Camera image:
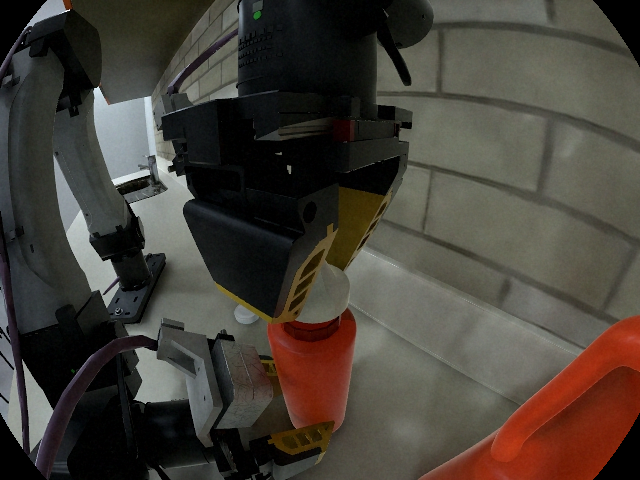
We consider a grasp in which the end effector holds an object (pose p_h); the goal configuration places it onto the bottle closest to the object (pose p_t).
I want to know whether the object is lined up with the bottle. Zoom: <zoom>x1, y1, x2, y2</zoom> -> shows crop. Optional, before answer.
<zoom>250, 240, 370, 360</zoom>
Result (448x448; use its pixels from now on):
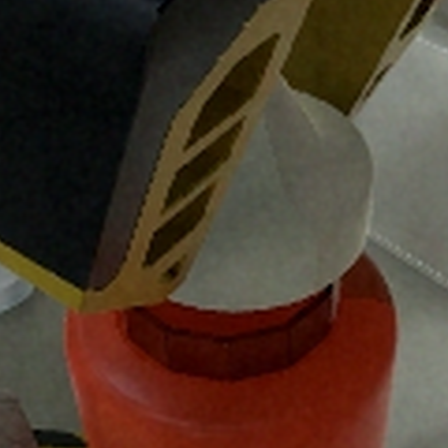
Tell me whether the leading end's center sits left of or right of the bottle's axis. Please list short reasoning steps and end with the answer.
Leading end at [238, 219], bottle at [226, 257]
Gap along the axis ≈ 3.3 mm
Pushed straight on, it lands at [239, 235]
Its miss has a component of 13.3 px right
Scale that way ≈ 6.53 px/mm
Offset = 13.3 / 6.53 = 2.0 mm
Answer: right
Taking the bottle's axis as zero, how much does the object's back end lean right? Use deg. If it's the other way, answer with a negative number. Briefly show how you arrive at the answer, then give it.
Leading end at [238, 219]
10 mm back along its center line: [236, 168]
If it were straight, that would be at [236, 167]
The difference has a component of 0.7 px left
At about 6.81 px/mm, that's 0.7 / 6.81 = 0.1 mm
Its back end leans asin(0.1 / 10) = 1° that way, so its leading end points right
Answer: -1
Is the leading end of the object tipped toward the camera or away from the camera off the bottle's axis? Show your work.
If it were straight, the object would be seen about 49° from end-on
It's seen about 48° from end-on
Its back end leans 49 - 48 = 1° toward the camera, so its leading end points away from the camera
Answer: away
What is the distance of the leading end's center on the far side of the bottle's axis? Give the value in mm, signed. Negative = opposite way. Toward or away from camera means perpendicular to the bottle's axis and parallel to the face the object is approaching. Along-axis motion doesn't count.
5.0
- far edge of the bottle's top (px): [224, 186]
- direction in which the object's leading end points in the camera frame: [0.02, 0.87, 0.48]
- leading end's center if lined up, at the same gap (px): [225, 241]
